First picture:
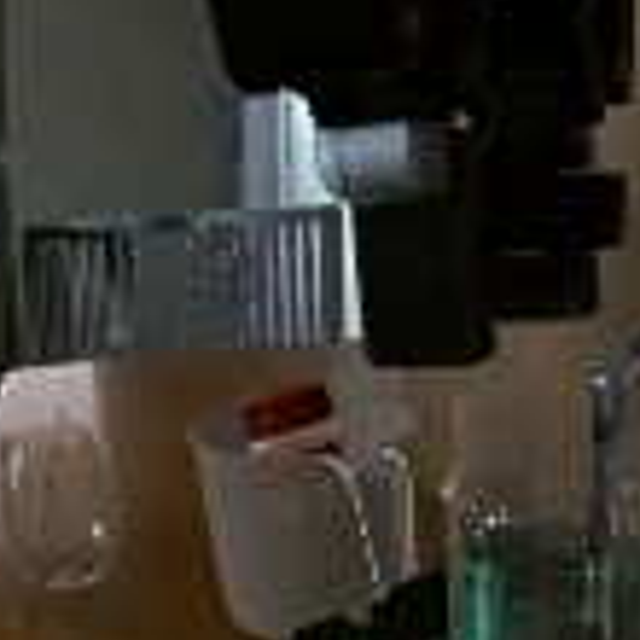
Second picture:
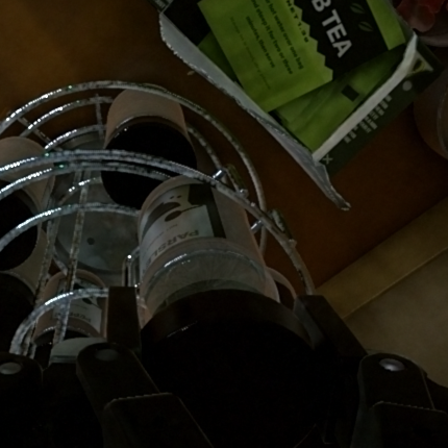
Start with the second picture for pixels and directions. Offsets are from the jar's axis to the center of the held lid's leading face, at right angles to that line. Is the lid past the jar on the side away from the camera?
No
